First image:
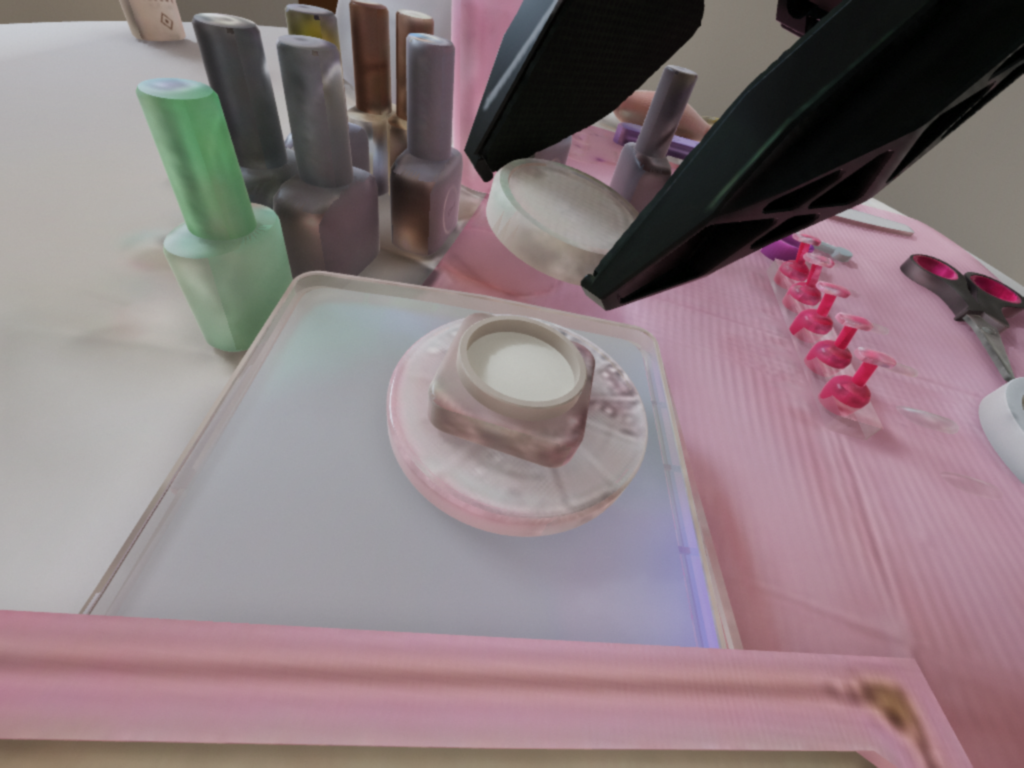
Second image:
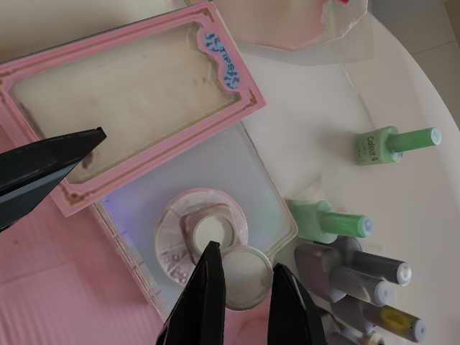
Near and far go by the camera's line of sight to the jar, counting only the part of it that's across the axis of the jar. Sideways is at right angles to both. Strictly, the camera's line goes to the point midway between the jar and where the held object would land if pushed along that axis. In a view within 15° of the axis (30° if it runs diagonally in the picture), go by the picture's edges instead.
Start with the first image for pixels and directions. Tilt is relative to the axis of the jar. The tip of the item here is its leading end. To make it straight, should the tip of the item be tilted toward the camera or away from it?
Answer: The tip should be tilted 2° toward the camera.
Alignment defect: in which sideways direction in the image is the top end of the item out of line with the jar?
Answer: Right
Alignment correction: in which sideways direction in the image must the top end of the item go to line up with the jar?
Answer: Left
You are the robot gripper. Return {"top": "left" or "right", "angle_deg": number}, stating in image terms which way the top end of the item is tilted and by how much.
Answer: {"top": "right", "angle_deg": 8}
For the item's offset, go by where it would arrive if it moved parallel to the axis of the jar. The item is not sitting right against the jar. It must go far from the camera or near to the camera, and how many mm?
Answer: Near to the camera, by 18 mm.
